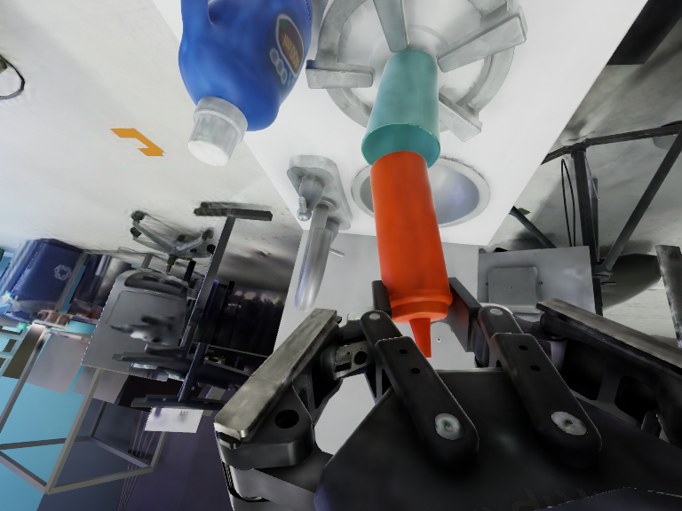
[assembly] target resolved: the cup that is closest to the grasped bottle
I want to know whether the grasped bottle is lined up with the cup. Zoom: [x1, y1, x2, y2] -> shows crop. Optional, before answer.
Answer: [220, 100, 520, 400]
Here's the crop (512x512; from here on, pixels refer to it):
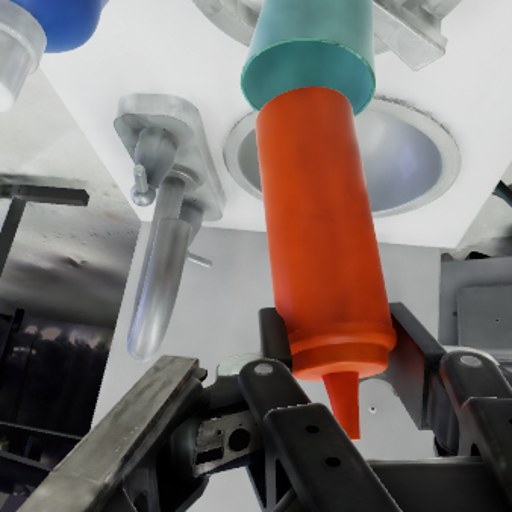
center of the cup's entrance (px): (306, 88)
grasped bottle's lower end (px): (302, 118)
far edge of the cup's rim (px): (300, 126)
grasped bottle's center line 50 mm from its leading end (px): (320, 242)
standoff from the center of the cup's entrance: 11.0 mm
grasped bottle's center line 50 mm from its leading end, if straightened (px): (285, 244)
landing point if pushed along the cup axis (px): (306, 93)
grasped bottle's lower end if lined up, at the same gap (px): (302, 113)

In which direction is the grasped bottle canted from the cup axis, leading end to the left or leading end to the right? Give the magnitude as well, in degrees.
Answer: left, 13°

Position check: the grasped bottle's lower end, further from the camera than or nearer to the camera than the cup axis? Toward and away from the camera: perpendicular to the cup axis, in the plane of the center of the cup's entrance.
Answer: further

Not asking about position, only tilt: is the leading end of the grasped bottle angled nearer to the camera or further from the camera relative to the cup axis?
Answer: further

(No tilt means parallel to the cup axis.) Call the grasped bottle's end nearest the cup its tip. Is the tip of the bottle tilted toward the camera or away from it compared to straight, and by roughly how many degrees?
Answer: Away from the camera, 3°
